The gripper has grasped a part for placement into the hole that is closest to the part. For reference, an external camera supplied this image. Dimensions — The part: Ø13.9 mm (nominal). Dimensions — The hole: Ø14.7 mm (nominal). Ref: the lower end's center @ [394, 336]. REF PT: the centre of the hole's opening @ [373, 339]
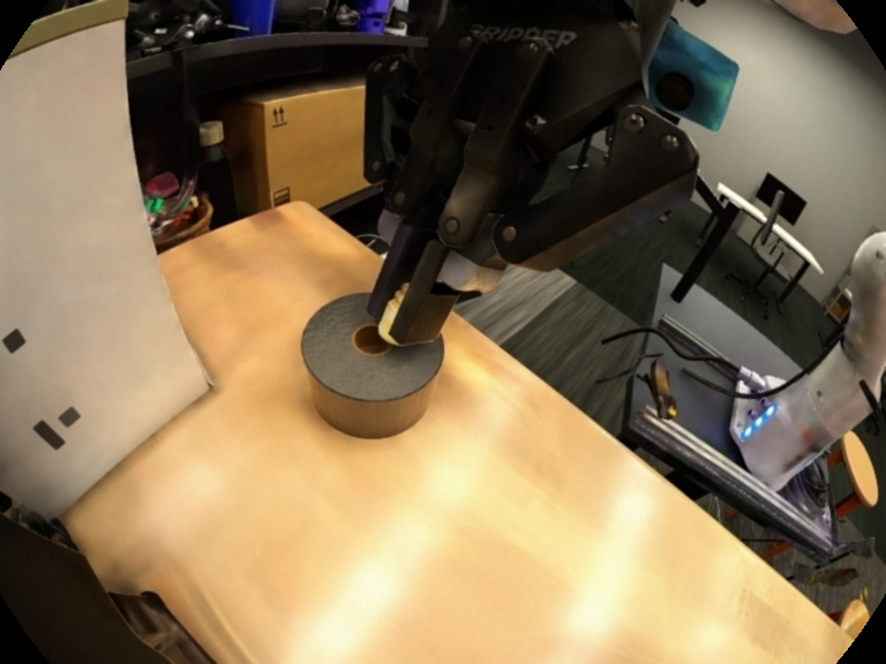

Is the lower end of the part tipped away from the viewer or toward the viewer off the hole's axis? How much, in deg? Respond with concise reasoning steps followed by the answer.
Lower end at [394, 336]
10 mm back along its center line: [403, 313]
If it were straight, that would be at [396, 317]
The difference has a component of 5.9 px away from the viewer
At about 1.93 px/mm, that's 5.9 / 1.93 = 3.1 mm
Its back end leans asin(3.1 / 10) = 18° that way, so its lower end points toward the viewer
Answer: 18° toward

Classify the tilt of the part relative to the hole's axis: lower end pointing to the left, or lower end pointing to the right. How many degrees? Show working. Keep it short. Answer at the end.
Lower end at [394, 336]
10 mm back along its center line: [403, 313]
If it were straight, that would be at [396, 317]
The difference has a component of 6.6 px to the right
At about 2.76 px/mm, that's 6.6 / 2.76 = 2.4 mm
Its back end leans asin(2.4 / 10) = 14° that way, so its lower end points to the left
Answer: 14° left

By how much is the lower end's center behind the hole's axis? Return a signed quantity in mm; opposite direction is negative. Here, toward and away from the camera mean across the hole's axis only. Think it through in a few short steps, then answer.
Lower end at [394, 336], hole at [373, 339]
Gap along the axis ≈ 4.9 mm
Pushed straight in, it lands at [393, 344]
Its miss has a component of 3.5 px toward the viewer
Scale that way ≈ 1.93 px/mm
Offset = 3.5 / 1.93 = 1.8 mm
Answer: -1.8

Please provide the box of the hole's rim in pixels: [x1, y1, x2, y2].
[354, 325, 391, 353]

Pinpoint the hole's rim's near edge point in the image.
[371, 353]

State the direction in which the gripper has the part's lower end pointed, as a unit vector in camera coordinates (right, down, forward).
[-0.39, 0.82, 0.41]

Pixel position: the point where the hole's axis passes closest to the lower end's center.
[373, 330]
